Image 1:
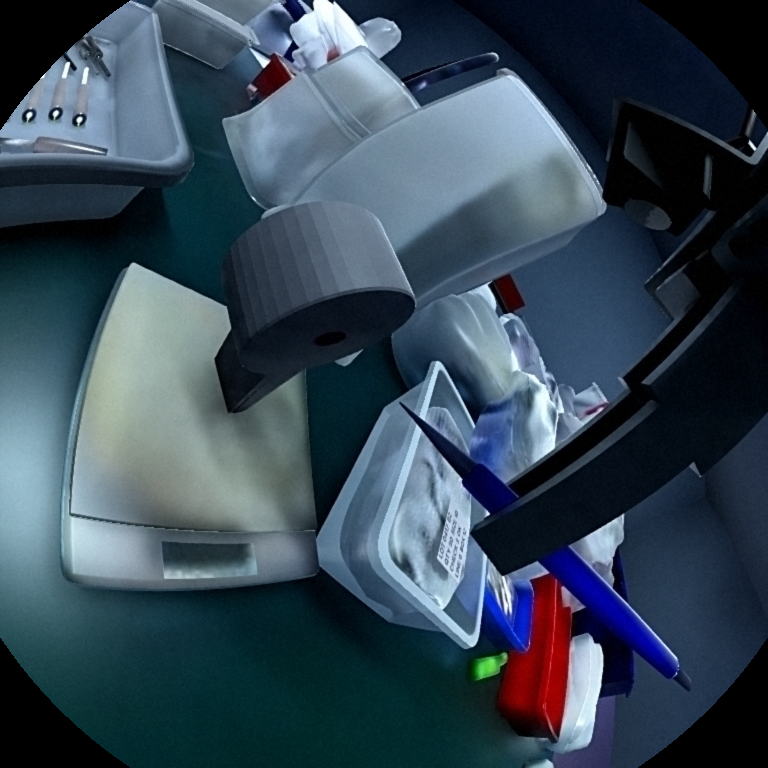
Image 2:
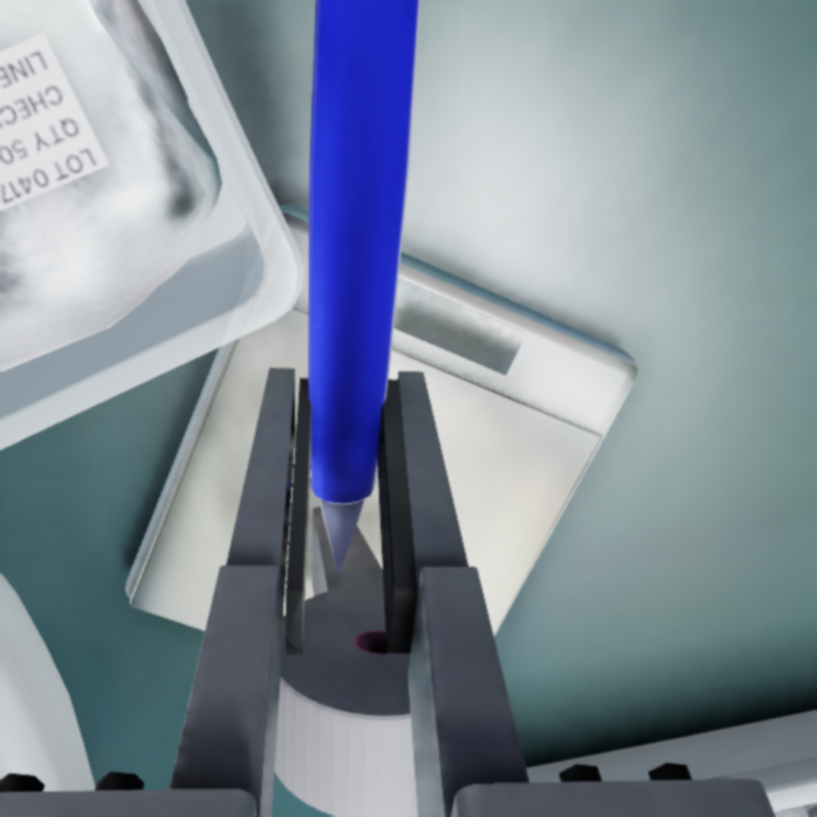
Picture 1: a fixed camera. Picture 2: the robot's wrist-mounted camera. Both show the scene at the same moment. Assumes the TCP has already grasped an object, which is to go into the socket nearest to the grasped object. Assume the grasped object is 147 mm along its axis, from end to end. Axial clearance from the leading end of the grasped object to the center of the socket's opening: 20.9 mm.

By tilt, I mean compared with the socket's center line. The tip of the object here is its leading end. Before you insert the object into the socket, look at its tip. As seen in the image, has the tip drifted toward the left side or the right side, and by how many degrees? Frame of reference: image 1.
The left side, 23 degrees
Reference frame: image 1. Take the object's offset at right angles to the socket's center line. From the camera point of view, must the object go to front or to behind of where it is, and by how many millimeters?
To front, 4.3 mm
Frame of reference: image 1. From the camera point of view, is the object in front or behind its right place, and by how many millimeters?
Behind, 4.3 mm
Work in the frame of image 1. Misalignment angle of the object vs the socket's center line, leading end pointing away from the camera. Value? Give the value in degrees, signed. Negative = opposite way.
15
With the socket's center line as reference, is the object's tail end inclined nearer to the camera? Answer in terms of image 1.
yes
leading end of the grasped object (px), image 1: (399, 401)
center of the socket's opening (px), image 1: (330, 338)
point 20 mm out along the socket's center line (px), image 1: (357, 412)
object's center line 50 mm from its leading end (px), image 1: (538, 538)
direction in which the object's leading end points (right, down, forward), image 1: [-0.67, -0.66, 0.34]
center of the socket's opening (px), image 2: (381, 642)
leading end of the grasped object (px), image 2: (338, 572)
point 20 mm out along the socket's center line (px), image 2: (384, 558)
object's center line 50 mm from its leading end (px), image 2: (347, 392)
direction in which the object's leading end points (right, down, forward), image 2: [-0.09, 0.68, 0.72]
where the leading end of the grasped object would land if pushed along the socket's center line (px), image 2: (336, 663)
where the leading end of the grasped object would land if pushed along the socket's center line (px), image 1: (371, 329)
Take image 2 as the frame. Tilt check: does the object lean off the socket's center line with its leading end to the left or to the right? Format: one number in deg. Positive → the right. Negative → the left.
-2
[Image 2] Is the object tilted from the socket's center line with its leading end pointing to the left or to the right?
left
